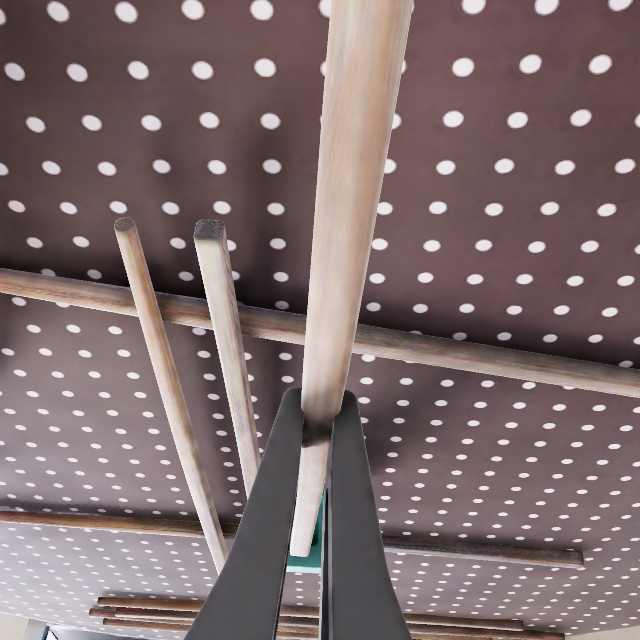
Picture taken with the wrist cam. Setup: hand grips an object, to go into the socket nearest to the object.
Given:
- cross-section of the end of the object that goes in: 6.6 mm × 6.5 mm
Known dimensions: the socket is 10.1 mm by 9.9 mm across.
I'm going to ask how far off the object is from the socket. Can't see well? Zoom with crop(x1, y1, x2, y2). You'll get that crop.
crop(220, 480, 350, 610)
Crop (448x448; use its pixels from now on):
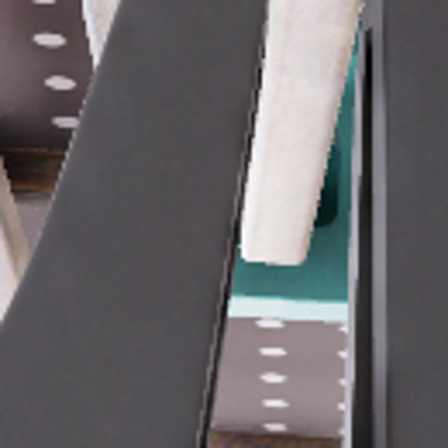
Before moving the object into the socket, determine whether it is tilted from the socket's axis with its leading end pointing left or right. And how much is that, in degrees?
left, 4 degrees
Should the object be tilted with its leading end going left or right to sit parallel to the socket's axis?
right
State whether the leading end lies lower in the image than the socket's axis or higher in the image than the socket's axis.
lower
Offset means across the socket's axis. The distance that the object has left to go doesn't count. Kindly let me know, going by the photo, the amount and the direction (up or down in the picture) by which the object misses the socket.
Down, 5.6 mm
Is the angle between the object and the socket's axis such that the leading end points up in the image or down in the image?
down
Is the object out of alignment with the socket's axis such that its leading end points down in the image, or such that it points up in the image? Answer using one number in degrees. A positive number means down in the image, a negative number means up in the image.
5
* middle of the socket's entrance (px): (289, 172)
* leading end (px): (275, 230)
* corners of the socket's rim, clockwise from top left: (243, 118), (342, 123), (336, 228), (236, 223)
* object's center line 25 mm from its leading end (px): (282, 176)
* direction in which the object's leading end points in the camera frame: [-0.05, 0.46, 0.88]
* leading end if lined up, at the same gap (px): (289, 171)
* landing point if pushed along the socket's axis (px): (276, 231)
